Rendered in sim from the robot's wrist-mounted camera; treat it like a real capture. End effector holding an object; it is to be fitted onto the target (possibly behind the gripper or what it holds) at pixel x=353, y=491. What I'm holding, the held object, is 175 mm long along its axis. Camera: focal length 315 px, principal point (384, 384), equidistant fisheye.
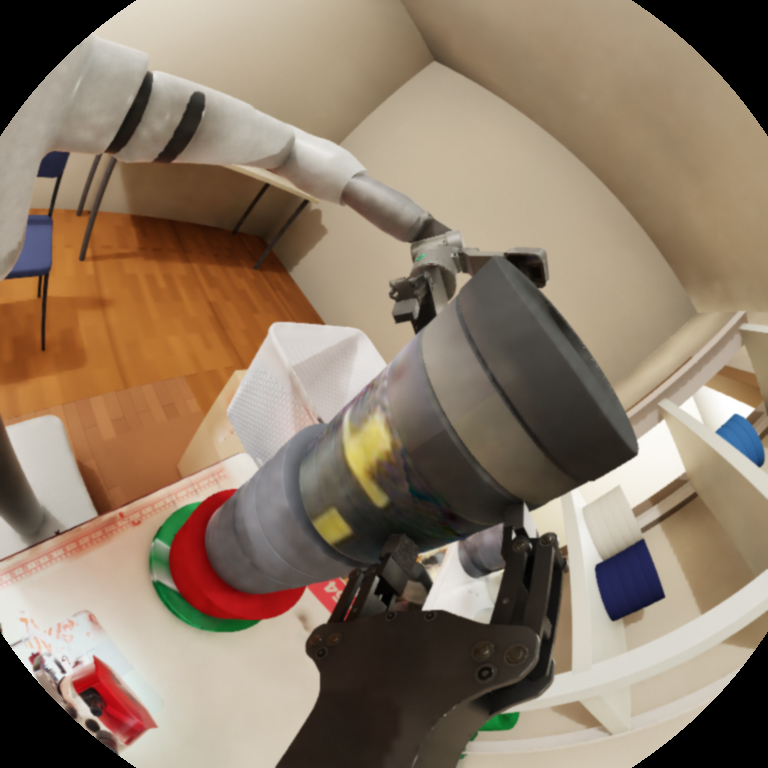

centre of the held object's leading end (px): (368, 490)
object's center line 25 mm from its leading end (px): (388, 478)
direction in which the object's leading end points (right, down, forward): [-0.58, 0.56, 0.59]
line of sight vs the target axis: 47.8°
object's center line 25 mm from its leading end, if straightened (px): (391, 477)
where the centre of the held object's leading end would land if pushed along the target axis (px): (355, 497)

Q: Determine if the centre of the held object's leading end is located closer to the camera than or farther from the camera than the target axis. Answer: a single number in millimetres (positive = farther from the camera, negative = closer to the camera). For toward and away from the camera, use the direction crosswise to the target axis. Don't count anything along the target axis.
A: -1.7

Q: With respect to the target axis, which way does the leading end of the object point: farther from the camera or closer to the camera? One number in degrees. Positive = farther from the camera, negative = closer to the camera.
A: +10.4

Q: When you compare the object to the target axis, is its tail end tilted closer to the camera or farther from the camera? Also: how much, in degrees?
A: 10.4° closer

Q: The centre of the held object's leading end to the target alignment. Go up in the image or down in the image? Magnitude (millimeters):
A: 5.6 mm up

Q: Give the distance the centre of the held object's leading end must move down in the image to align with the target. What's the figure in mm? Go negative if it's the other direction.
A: -5.6
